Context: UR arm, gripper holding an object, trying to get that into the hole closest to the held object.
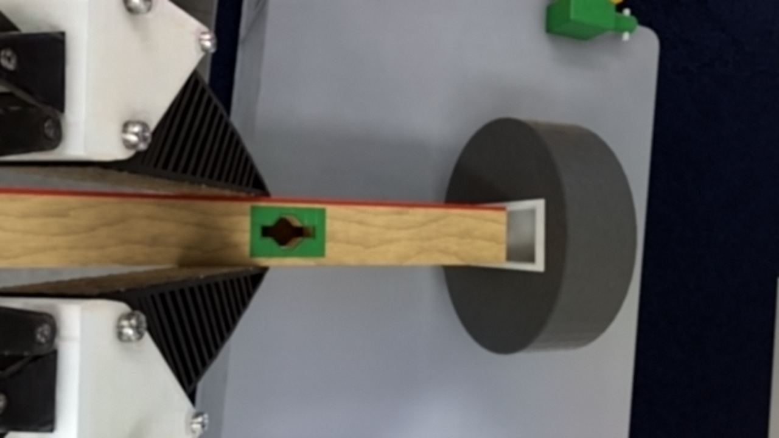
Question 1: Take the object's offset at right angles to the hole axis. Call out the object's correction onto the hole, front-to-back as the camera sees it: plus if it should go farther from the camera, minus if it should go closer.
-8.8 mm
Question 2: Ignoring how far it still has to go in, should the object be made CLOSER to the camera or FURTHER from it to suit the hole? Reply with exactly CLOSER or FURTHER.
CLOSER
